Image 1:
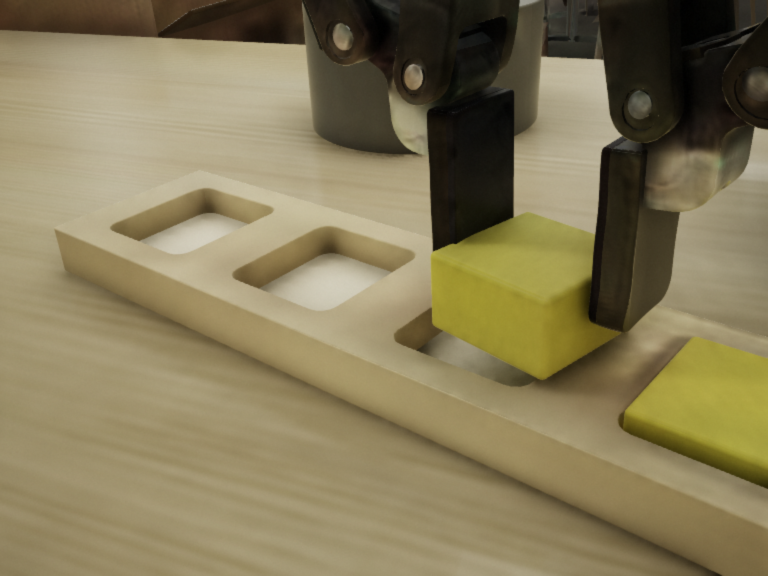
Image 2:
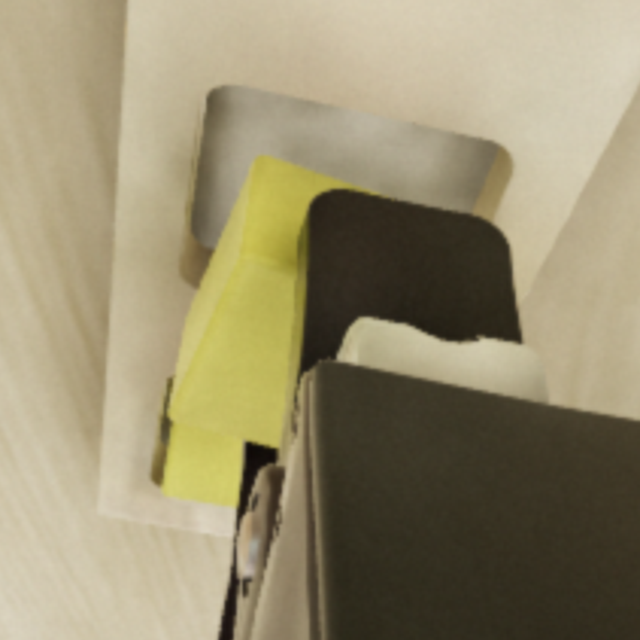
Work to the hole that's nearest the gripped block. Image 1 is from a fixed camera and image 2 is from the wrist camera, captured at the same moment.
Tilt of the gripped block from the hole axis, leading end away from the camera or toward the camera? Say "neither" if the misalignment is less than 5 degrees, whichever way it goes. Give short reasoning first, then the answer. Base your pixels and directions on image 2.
If it were straight, the gripped block would be seen about 45° from end-on
It's seen about 45° from end-on
Its tail end leans 45 - 45 = 0°
Answer: neither

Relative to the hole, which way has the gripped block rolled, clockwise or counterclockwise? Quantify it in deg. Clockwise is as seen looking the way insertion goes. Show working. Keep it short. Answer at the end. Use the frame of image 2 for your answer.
Across its leading end, its midline runs from (218, 239) to (439, 309)
Matched to the hole, that would run from (213, 254) to (447, 296)
So it's rolled about 10° clockwise
Answer: Clockwise, 10 degrees

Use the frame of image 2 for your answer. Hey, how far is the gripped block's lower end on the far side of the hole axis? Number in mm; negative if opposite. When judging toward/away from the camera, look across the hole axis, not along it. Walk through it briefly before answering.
Image 2: leading end at (332, 275), hole at (334, 224)
Image 1: leading end at (533, 326), hole at (499, 324)
Let g be the gap along the axis, d the offset away from image 2's camera, and s the offset to the right in image 2
s ≈ 0.3 mm
In image 2 it looks 6.5 mm out along the axis: 0.67 g + 0.74 d = 6.5
In image 1 it looks -0.2 mm out along the axis: 0.85 g - 0.21 d + 0.47 s = -0.2
Solving: g = 1.4 mm, d = 7.5 mm
Answer: 7.5

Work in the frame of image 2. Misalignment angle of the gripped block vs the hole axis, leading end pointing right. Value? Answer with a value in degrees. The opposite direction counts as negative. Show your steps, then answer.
Leading end at (332, 275)
10 mm back along its center line: (328, 334)
If it were straight, that would be at (327, 335)
The difference has a component of 1.8 px right
At about 8.31 px/mm, that's 1.8 / 8.31 = 0.2 mm
Its tail end leans asin(0.2 / 10) = 1° that way, so its leading end points left
Answer: -1
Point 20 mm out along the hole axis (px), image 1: (500, 240)
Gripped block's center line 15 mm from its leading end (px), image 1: (535, 261)
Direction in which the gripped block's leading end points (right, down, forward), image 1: [0.05, 0.89, 0.46]
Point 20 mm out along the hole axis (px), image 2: (323, 348)
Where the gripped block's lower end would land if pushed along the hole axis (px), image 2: (332, 268)
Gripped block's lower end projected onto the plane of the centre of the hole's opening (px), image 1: (532, 331)
